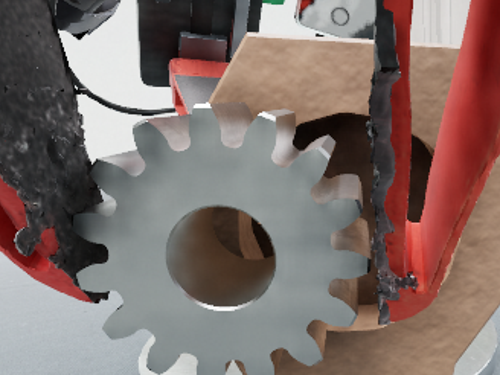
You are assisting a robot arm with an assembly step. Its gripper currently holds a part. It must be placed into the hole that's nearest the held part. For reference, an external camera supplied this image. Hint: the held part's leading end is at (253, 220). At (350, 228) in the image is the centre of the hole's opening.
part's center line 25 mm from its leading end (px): (222, 257)
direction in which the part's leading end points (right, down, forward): [-0.01, -0.27, 0.96]
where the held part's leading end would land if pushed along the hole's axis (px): (255, 217)
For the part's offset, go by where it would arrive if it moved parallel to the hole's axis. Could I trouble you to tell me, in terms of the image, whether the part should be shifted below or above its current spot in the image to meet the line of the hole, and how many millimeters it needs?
Below, 2.2 mm
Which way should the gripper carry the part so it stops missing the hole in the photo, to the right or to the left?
It should carry it to the right.
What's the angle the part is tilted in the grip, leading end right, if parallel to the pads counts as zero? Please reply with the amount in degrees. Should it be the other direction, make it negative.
0
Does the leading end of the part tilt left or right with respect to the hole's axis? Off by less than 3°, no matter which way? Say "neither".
neither
